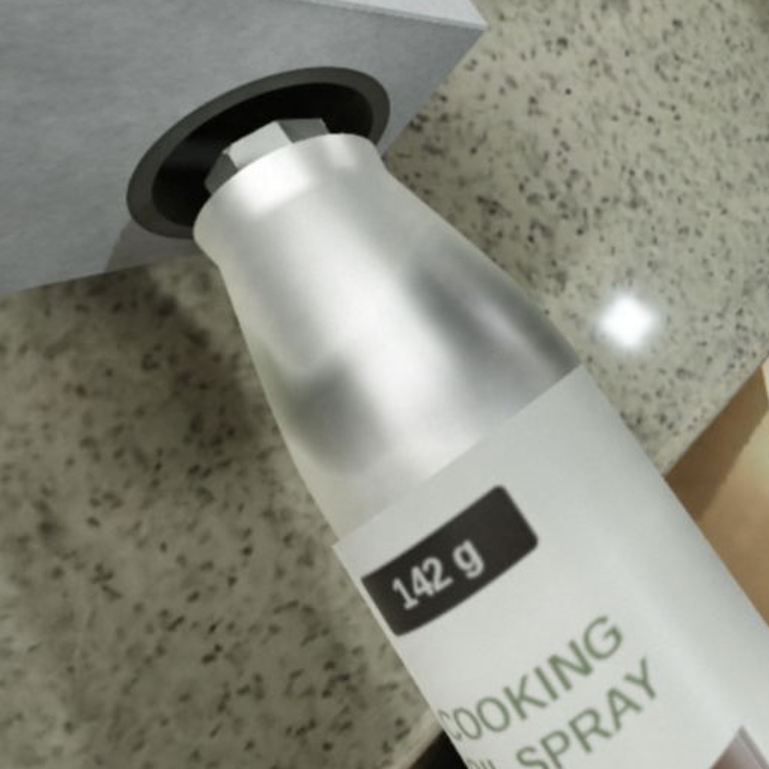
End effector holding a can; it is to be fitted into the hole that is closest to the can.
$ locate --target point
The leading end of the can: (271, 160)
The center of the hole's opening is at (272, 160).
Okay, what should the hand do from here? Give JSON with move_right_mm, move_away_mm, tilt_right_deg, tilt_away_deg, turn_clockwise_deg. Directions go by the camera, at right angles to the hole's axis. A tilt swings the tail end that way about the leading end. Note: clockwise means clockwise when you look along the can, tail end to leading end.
{"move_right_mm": 0.1, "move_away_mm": 6.6, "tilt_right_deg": -1, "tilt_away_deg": 0, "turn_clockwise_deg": 0}
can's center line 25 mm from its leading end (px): (339, 262)
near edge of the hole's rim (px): (236, 103)
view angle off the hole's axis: 63°
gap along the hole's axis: 3.2 mm
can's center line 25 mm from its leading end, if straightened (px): (336, 264)
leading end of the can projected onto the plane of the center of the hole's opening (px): (263, 147)
